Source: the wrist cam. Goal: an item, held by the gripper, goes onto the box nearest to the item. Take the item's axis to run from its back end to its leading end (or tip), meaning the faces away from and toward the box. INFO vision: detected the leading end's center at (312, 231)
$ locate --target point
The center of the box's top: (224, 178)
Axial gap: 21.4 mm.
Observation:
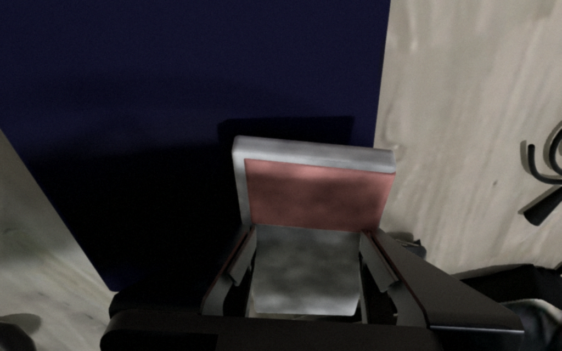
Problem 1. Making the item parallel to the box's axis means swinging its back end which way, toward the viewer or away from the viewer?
away
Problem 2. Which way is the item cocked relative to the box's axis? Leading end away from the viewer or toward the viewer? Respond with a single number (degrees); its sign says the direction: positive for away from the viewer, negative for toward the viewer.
7
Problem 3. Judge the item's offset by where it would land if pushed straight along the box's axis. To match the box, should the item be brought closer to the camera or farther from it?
Closer
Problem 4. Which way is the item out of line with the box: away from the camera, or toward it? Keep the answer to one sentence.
It is out of line away from the camera.
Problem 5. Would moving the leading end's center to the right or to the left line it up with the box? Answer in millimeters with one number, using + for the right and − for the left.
-28.1
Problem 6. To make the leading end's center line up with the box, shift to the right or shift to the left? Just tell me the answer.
left
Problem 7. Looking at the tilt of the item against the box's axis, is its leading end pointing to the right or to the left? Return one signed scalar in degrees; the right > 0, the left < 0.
15
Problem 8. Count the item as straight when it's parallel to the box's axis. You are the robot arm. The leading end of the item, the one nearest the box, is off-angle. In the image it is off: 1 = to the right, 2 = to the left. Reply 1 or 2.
1
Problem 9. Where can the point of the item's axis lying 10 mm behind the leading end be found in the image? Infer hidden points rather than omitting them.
(312, 253)
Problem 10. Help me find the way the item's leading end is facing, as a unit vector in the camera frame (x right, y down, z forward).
[0.07, -0.71, 0.70]
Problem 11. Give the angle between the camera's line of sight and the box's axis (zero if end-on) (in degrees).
50 degrees
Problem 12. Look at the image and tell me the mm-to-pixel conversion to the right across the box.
2.6
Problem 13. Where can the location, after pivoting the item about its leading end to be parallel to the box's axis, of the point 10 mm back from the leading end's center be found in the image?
(319, 253)
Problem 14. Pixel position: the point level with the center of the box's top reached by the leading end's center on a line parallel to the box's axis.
(299, 189)
